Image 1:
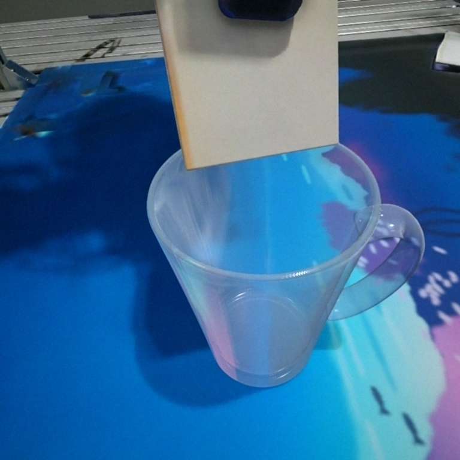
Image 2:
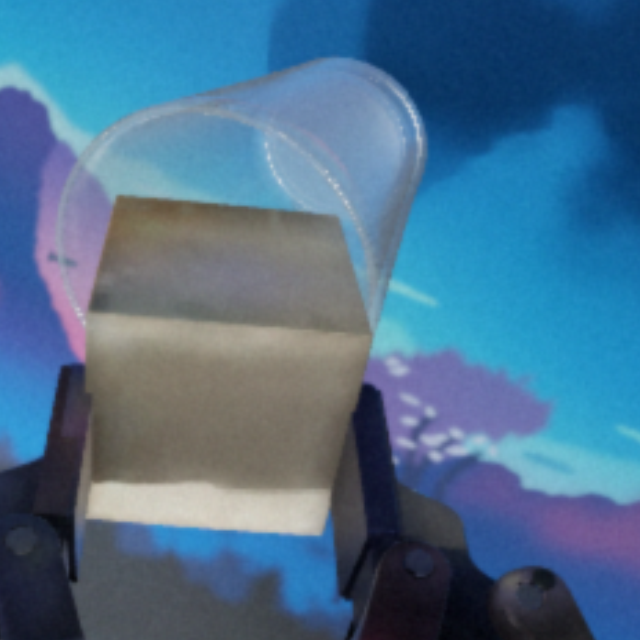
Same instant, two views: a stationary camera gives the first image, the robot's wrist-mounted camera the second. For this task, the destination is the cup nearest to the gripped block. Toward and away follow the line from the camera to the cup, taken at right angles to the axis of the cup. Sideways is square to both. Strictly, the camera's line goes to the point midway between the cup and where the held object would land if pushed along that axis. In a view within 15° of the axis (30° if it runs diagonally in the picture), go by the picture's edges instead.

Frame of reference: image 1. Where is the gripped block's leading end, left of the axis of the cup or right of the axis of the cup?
Left
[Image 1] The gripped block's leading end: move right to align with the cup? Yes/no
Yes
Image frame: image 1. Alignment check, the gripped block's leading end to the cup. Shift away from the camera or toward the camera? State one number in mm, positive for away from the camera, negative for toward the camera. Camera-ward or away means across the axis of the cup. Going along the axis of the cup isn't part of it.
-8.0
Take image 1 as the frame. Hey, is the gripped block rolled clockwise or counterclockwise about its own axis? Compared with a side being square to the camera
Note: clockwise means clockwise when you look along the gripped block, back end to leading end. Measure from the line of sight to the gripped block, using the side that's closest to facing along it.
Counterclockwise
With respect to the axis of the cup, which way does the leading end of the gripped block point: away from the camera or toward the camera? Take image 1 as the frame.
Toward
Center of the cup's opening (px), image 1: (260, 184)
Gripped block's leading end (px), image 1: (248, 145)
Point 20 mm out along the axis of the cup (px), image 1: (260, 141)
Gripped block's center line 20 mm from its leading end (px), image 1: (241, 90)
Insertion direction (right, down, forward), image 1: [0.06, 0.68, 0.73]
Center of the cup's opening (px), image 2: (204, 277)
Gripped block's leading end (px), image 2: (216, 300)
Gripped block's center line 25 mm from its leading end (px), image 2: (216, 360)
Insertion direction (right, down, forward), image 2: [0.41, -0.45, 0.79]
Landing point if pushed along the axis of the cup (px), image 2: (237, 278)
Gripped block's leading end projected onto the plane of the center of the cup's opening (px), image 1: (248, 172)
